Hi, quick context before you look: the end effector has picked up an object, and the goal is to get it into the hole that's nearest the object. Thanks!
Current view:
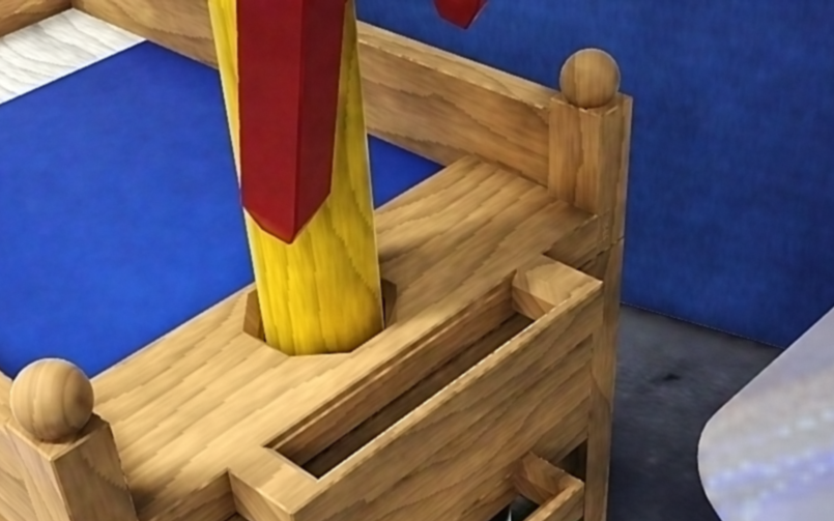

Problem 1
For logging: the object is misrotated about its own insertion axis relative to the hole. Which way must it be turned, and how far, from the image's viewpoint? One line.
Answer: clockwise 14 degrees
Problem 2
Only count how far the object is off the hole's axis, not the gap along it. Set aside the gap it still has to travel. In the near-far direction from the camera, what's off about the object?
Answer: It's too near the camera.
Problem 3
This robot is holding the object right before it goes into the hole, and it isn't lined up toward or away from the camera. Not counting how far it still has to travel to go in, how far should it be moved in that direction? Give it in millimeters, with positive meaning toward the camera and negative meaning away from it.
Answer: -1 mm
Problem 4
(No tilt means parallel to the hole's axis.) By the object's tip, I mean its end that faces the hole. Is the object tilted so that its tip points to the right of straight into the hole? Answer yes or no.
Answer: no
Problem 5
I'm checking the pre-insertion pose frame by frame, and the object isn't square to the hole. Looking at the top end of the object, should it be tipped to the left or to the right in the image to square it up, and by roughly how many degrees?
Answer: To the left, about 8°
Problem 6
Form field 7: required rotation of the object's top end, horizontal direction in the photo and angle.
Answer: Left, 8°
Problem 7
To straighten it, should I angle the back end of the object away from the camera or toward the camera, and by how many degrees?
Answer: Away from the camera, 21 degrees
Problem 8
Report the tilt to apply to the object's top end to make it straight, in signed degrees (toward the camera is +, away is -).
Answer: -21°
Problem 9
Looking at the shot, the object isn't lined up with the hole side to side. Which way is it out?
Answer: Left
